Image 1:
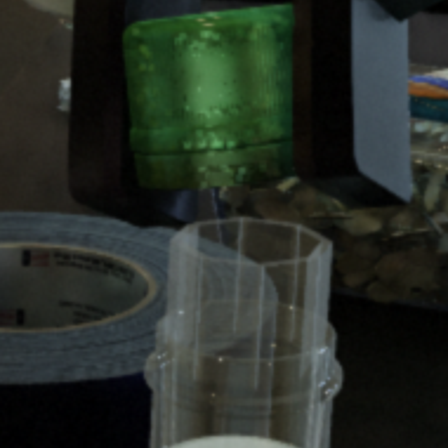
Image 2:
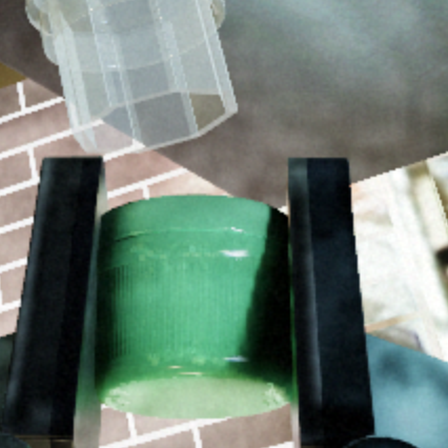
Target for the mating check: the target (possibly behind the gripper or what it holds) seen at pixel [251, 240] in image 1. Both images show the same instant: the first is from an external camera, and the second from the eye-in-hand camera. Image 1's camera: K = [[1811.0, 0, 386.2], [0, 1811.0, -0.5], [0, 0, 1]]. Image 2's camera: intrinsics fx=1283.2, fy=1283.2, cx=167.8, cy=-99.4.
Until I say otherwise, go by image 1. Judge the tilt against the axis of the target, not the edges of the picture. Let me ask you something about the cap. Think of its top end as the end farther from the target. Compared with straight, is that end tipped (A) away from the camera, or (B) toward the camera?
A
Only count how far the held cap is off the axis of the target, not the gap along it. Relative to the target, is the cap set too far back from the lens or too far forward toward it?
Too far forward toward the lens, 9.1 mm.
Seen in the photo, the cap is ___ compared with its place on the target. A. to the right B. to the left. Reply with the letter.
B
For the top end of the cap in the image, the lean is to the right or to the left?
left
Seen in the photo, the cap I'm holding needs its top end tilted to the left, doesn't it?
No
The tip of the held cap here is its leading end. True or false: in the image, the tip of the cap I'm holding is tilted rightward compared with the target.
True
